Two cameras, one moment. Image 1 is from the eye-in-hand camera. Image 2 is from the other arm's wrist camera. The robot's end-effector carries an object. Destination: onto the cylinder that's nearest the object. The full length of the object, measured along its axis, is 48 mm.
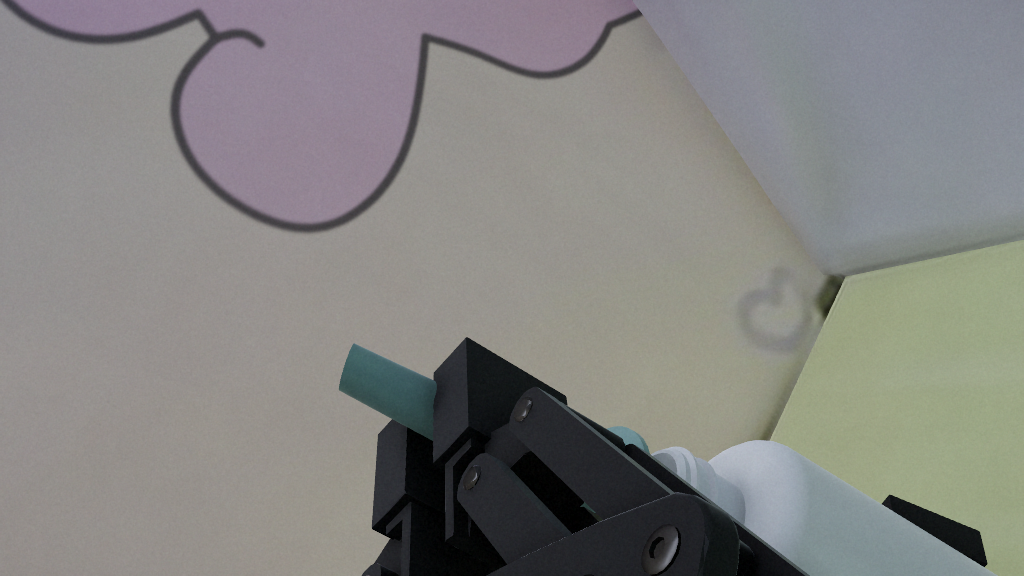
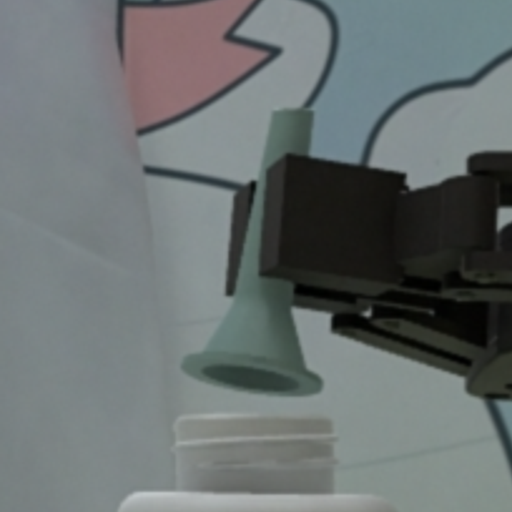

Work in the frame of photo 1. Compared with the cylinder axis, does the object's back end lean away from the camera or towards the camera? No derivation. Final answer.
Towards

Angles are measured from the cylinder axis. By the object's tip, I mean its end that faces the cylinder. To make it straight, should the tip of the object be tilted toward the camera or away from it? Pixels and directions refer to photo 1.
The tip should be tilted 13° toward the camera.

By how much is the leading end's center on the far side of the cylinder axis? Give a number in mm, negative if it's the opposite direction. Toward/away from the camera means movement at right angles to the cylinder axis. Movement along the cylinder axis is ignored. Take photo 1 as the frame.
+0.2

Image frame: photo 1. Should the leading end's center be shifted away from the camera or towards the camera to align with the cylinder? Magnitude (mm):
Towards, 0.2 mm

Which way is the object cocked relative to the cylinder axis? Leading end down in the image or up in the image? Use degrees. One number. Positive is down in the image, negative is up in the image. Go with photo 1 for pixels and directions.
-4
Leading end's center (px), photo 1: (602, 494)
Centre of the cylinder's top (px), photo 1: (634, 513)
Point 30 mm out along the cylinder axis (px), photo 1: (471, 415)
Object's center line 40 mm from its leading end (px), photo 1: (385, 386)
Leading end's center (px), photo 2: (250, 378)
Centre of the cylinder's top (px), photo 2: (252, 416)
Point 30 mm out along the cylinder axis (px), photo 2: (244, 229)
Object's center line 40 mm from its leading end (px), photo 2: (287, 144)
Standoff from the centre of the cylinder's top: 5.9 mm
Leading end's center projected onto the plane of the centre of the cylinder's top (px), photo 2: (251, 415)
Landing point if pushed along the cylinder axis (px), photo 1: (633, 513)
